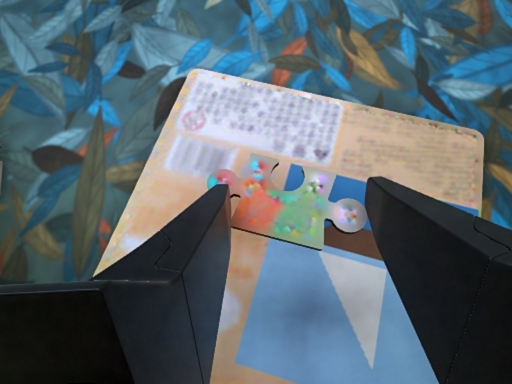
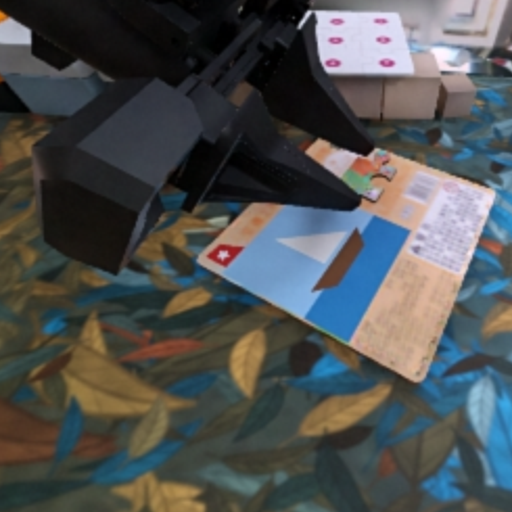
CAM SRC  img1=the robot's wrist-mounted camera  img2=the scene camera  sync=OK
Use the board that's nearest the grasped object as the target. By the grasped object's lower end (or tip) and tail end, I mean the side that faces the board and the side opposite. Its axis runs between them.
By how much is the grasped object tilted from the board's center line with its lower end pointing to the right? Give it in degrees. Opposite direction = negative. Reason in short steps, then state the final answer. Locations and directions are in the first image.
Lower end at (284, 201)
10 mm back along its center line: (286, 189)
If it were straight, that would be at (286, 188)
The difference has a component of 0.3 px to the right
At about 3.3 px/mm, that's 0.3 / 3.3 = 0.1 mm
Its tail end leans asin(0.1 / 10) = 1° that way, so its lower end points to the left
Answer: -1
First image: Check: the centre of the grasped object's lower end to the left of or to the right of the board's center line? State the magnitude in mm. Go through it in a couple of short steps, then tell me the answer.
Lower end at (284, 201), board at (295, 234)
Gap along the axis ≈ 32.9 mm
Pushed straight on, it lands at (279, 231)
Its miss has a component of 15.9 px to the left
Scale that way ≈ 2.43 px/mm
Offset = 15.9 / 2.43 = 6.5 mm
Answer: 6.5 mm left
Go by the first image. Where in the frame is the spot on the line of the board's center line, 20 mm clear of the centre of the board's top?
(300, 218)
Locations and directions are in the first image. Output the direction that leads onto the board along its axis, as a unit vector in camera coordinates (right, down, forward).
[0.01, 0.40, 0.91]
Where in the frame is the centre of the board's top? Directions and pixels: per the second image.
(361, 222)
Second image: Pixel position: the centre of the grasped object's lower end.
(366, 180)
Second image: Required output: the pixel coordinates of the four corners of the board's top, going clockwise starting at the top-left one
(192, 261), (327, 129), (497, 191), (422, 386)
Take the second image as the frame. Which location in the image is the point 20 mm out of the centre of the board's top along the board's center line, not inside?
(361, 202)
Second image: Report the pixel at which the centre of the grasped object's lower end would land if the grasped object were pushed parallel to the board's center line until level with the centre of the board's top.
(365, 215)
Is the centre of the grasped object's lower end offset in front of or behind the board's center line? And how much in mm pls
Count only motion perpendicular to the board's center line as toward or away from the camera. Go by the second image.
6.0 mm behind
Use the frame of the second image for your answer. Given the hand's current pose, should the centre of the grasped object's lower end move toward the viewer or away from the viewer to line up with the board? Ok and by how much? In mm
6.0 mm toward
